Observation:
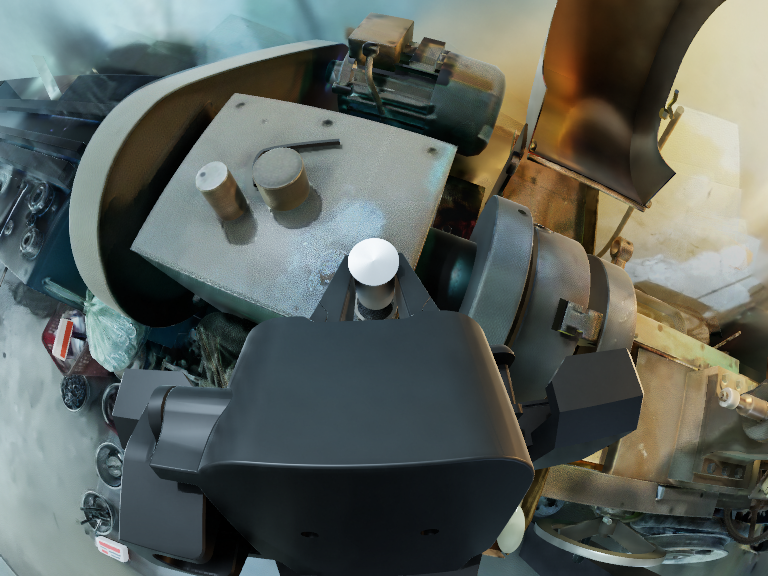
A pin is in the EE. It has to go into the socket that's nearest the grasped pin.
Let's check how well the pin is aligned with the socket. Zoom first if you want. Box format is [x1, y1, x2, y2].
[340, 230, 450, 340]
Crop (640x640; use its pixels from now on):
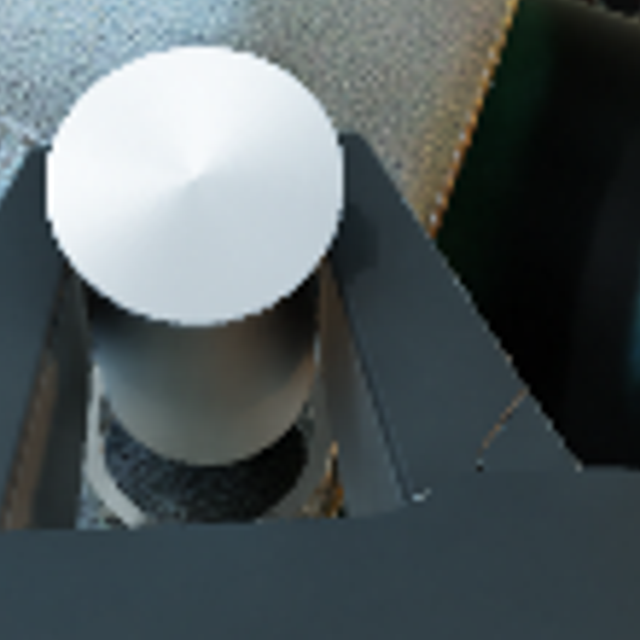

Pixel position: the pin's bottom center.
(207, 363)

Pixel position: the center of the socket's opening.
(205, 425)

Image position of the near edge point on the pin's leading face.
(207, 466)

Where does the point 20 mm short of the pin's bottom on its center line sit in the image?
(202, 293)

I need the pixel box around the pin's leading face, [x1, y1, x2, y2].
[102, 263, 314, 466]

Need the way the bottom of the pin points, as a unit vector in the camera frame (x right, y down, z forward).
[0.00, 0.30, 0.95]

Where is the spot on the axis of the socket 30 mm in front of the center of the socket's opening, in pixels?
(205, 324)

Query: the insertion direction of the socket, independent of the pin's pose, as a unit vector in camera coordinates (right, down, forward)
[-0.02, 0.31, 0.95]

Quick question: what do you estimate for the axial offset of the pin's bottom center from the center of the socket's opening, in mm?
3.3

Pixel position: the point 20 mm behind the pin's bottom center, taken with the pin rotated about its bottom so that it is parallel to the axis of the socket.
(208, 292)

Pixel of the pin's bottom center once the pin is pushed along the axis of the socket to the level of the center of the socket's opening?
(207, 373)

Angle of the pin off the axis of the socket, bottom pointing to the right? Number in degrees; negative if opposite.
1

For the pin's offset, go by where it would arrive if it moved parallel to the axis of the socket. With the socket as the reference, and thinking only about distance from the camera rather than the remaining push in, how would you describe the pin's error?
Further from the camera than the target
